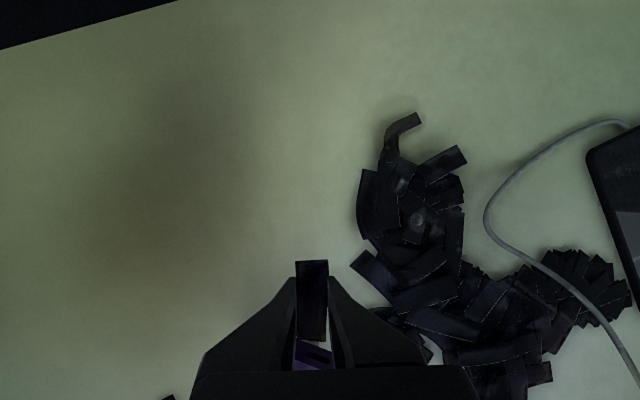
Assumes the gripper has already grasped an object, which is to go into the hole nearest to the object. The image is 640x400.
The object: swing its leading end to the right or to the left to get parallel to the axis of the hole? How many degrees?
left, 14.7°
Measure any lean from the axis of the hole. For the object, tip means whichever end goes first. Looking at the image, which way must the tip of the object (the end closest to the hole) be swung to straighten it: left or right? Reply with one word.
left
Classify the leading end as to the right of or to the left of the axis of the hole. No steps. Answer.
left
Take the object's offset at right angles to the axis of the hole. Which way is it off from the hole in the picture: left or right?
Left
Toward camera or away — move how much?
5.7 mm toward the camera.
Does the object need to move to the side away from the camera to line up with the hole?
No
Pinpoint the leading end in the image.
(311, 340)
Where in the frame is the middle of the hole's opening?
(313, 355)
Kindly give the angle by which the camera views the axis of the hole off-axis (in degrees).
44.7°
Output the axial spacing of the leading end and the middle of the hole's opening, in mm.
2.9 mm
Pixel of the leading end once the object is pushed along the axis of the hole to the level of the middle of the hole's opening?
(309, 344)
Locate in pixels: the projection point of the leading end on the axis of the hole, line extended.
(314, 351)
